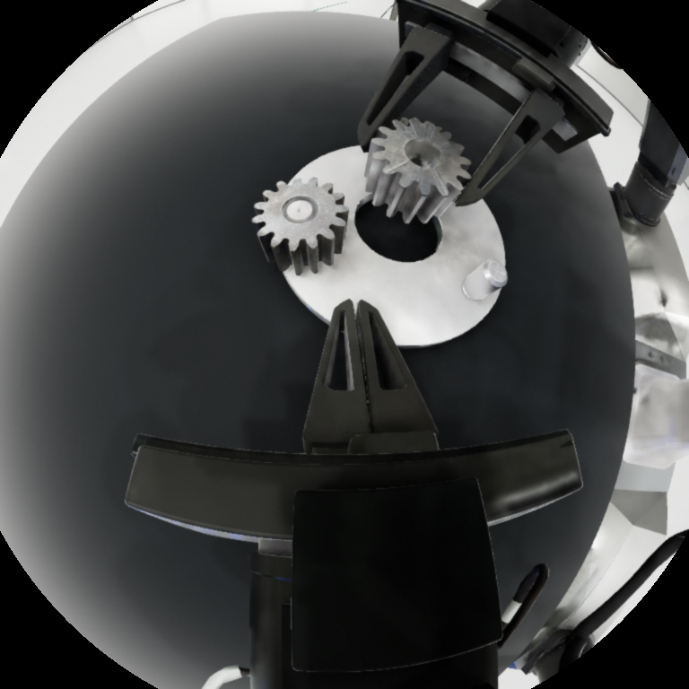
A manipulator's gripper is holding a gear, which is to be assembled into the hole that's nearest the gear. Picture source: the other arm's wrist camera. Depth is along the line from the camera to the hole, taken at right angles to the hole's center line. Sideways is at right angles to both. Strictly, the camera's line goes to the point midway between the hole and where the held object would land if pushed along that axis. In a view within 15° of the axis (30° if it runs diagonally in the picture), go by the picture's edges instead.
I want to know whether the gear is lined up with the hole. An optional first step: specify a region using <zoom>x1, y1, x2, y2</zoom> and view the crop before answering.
<zoom>320, 100, 500, 280</zoom>
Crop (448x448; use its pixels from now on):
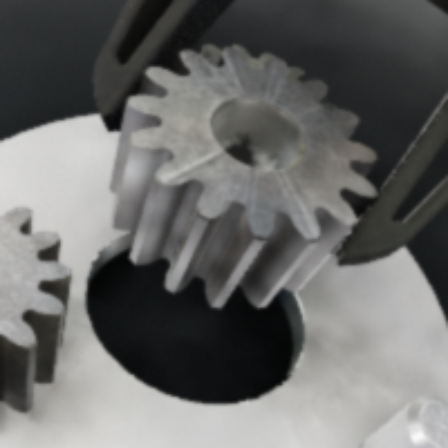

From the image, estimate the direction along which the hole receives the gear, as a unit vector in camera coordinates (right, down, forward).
[-0.07, 0.16, 0.98]

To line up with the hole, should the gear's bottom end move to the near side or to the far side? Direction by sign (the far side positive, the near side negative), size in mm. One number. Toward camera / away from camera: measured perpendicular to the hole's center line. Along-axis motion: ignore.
-3

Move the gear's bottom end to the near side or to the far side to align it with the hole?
Near side

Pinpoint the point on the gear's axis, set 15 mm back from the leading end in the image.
(239, 170)

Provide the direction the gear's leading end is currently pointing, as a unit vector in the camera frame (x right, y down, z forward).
[-0.04, -0.02, 1.00]

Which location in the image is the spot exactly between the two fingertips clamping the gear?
(223, 187)

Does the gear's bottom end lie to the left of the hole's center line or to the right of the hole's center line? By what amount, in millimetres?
Left, 4 mm

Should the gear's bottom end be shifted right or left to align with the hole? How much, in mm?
Right, 4 mm

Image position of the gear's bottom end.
(218, 213)

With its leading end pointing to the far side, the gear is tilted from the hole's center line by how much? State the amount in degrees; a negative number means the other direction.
10.5

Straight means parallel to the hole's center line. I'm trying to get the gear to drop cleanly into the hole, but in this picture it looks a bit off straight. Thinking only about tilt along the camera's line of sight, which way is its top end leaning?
Toward the camera

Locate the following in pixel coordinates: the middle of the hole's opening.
(199, 304)

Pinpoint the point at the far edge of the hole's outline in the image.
(229, 233)

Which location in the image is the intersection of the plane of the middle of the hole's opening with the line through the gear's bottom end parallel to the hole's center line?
(187, 289)
